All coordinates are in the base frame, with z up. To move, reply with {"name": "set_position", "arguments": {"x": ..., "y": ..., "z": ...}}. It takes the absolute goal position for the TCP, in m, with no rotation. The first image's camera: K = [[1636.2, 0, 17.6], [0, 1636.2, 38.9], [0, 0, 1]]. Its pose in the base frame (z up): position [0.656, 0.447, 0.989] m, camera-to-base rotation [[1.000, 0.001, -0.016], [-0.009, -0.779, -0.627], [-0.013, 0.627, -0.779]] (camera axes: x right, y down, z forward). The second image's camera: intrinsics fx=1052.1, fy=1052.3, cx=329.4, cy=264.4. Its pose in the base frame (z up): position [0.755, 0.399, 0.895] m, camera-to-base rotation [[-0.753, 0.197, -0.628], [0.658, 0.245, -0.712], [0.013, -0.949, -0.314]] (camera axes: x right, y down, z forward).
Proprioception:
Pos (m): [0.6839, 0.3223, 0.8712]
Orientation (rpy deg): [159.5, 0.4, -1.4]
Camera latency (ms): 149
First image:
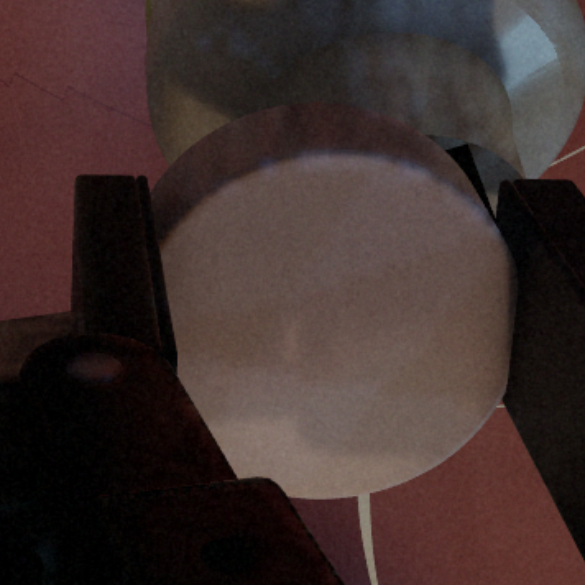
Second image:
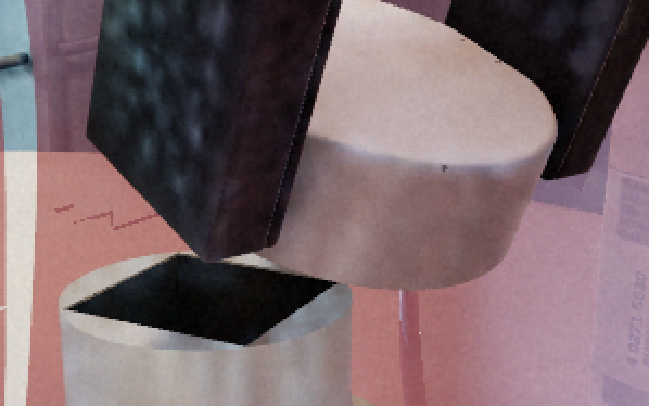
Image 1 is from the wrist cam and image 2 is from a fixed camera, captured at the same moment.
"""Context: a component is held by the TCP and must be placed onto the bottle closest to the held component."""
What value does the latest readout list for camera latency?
149 ms

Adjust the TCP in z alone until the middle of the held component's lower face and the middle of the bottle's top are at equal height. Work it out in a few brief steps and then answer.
Now at [0.6839, 0.3223, 0.8712]
Move by [0.0000, 0.0000, -0.0118]
x: 0.6839 + 0.0000 = 0.6839
y: 0.3223 + 0.0000 = 0.3223
z: 0.8712 - 0.0118 = 0.8594
Final answer: {"name": "set_position", "arguments": {"x": 0.6839, "y": 0.3223, "z": 0.8594}}
